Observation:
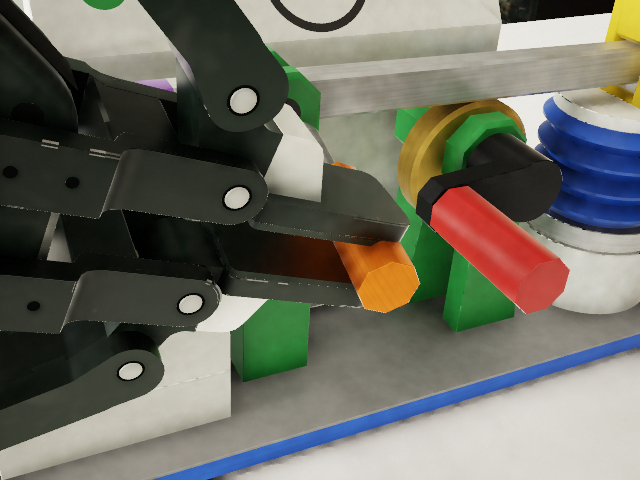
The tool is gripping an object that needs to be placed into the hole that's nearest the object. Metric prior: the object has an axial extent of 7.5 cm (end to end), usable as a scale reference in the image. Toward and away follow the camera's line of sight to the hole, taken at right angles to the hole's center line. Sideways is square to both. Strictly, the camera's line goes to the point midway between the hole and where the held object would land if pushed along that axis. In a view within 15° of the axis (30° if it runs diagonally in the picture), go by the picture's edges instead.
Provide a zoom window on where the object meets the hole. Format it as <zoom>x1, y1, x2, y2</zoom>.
<zoom>220, 70, 340, 190</zoom>
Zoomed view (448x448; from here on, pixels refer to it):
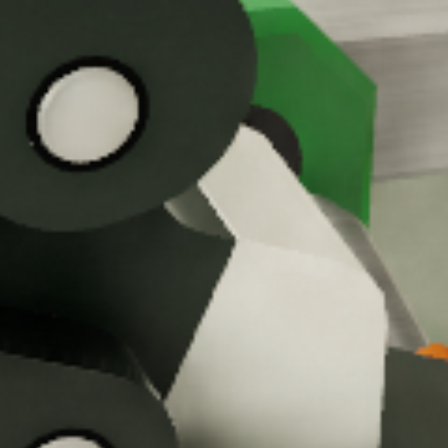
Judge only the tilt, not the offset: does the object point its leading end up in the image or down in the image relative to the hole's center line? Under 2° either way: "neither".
Up
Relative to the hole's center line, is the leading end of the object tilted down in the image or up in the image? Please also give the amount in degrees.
9° up
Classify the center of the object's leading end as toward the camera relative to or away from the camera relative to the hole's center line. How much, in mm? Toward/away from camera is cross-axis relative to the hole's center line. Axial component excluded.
6.4 mm away
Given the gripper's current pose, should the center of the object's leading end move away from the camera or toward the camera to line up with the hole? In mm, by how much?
6.4 mm toward
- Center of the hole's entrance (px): (237, 170)
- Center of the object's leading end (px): (311, 210)
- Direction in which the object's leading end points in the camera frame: [-0.26, -0.57, 0.78]
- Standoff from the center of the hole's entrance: 1.1 mm
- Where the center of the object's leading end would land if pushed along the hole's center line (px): (305, 204)
